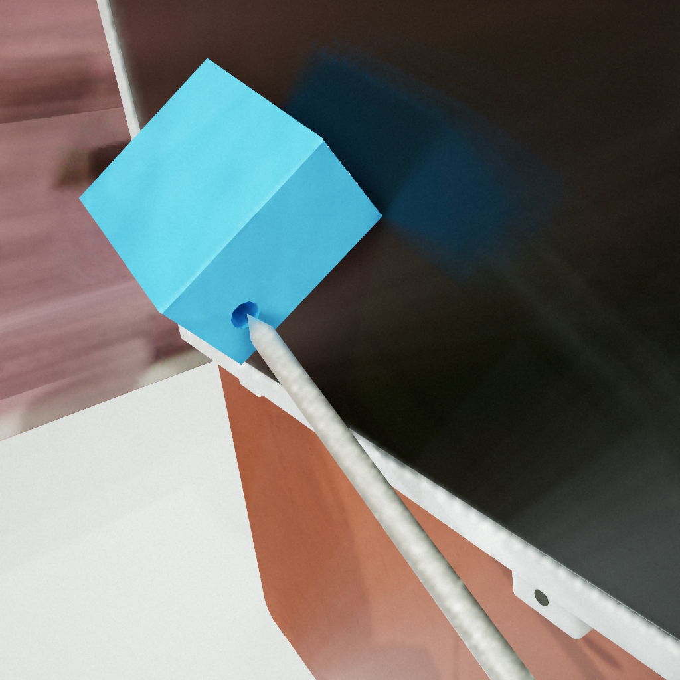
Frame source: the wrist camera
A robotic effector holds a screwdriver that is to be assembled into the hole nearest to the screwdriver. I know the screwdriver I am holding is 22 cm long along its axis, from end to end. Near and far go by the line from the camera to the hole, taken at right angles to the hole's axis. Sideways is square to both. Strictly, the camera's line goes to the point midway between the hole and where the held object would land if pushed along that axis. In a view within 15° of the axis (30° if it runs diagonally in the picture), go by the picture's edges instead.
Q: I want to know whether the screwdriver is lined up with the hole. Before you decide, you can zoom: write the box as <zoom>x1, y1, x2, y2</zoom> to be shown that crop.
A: <zoom>180, 260, 340, 420</zoom>
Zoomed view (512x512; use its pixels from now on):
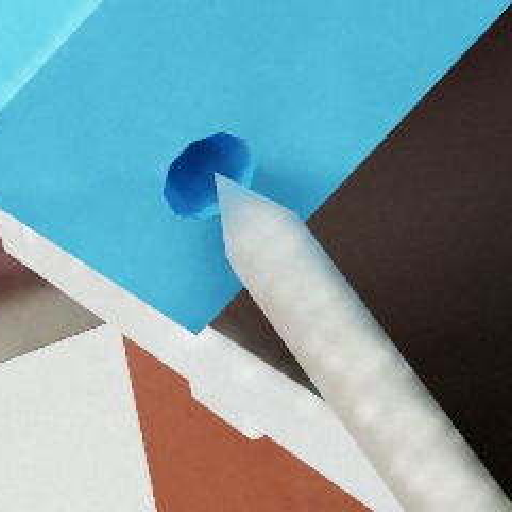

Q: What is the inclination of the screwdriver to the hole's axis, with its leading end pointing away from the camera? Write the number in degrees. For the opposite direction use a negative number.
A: -9

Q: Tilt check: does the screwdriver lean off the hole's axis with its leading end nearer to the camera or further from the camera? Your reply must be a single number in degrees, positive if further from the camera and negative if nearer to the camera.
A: -9

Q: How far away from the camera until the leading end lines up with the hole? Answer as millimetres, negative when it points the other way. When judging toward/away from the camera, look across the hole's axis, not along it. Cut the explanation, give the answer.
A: 0.2

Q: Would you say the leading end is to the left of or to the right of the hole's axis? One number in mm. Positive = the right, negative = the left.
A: 0.4

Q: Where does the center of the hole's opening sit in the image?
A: [210, 176]

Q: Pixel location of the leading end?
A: [214, 171]

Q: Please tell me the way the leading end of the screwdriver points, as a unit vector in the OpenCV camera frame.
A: [-0.54, -0.67, 0.50]

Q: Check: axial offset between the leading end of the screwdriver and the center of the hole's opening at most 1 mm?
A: Yes

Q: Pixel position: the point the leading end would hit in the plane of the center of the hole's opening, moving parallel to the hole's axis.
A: [213, 171]

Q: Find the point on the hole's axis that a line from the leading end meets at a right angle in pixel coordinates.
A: [210, 177]

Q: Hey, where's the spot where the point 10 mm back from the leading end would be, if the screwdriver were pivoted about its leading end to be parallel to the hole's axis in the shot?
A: [297, 269]
